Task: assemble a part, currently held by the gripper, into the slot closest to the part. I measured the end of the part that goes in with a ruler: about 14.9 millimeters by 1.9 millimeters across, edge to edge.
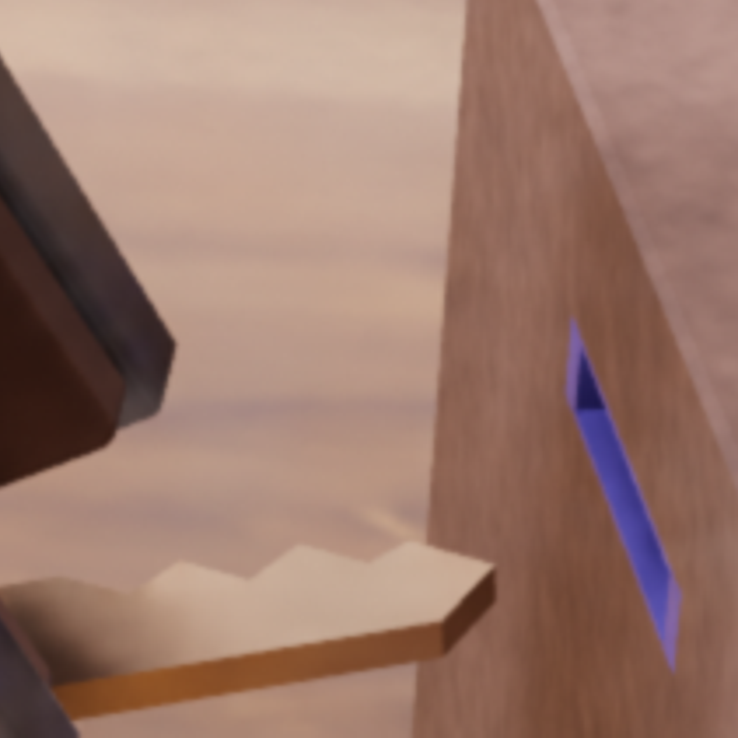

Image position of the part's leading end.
(496, 585)
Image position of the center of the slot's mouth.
(621, 490)
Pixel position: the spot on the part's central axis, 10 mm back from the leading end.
(259, 622)
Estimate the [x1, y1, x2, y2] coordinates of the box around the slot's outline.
[575, 345, 670, 641]
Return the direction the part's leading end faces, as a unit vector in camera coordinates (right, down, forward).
[0.98, -0.13, 0.12]
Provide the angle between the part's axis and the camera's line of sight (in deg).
81
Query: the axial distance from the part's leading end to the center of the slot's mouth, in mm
5.6
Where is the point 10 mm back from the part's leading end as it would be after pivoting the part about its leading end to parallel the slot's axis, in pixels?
(258, 601)
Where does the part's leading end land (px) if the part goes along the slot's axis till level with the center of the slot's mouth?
(629, 576)
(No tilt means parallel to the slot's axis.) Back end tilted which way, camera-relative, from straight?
Away from the camera.
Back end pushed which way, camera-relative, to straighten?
Toward the camera.
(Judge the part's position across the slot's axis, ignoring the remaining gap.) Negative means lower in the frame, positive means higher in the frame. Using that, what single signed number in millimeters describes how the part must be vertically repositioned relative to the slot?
+3.6 mm
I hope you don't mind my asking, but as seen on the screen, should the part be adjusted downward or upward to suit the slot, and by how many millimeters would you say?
Upward, 3.6 mm
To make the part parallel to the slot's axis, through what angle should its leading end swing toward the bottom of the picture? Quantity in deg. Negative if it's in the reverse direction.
5
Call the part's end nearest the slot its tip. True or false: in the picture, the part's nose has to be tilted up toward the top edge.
False
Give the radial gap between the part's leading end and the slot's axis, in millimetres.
3.6
